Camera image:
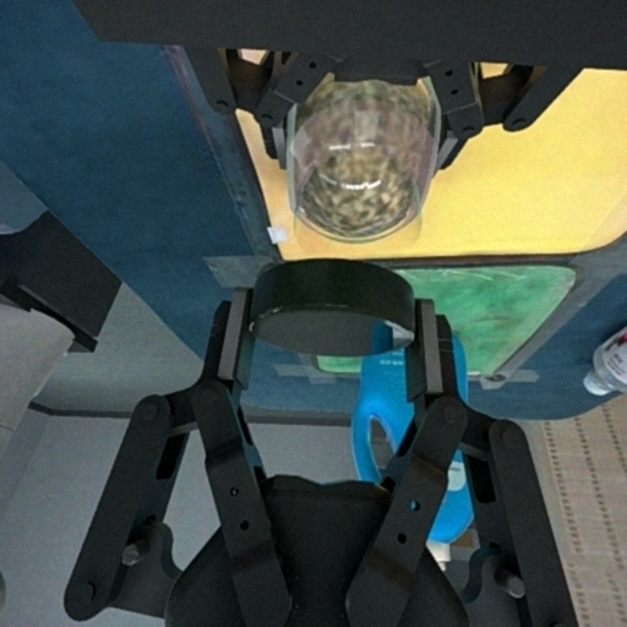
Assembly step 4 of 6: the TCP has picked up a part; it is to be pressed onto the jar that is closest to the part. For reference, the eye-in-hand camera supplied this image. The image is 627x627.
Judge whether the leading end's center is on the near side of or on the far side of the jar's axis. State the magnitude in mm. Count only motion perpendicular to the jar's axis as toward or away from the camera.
1 mm to the near side
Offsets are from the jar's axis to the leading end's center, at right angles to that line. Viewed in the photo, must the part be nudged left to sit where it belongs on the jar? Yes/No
No
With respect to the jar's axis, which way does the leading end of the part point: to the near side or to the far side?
Near side
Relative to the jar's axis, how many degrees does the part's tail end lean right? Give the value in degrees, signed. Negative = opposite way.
-1
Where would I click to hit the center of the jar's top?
(356, 215)
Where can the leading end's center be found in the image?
(332, 296)
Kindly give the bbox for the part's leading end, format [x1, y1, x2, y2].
[254, 256, 414, 322]
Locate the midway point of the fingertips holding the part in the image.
(332, 304)
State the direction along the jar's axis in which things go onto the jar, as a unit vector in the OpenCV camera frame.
[0.07, -0.85, 0.52]
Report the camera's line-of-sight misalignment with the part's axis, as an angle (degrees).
66
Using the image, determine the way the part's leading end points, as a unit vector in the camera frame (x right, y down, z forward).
[0.07, -0.93, 0.35]
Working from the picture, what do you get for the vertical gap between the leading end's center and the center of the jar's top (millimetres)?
49
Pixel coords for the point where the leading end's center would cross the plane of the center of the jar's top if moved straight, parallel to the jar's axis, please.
(337, 213)
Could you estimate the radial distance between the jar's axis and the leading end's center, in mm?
9
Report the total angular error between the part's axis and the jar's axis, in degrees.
11
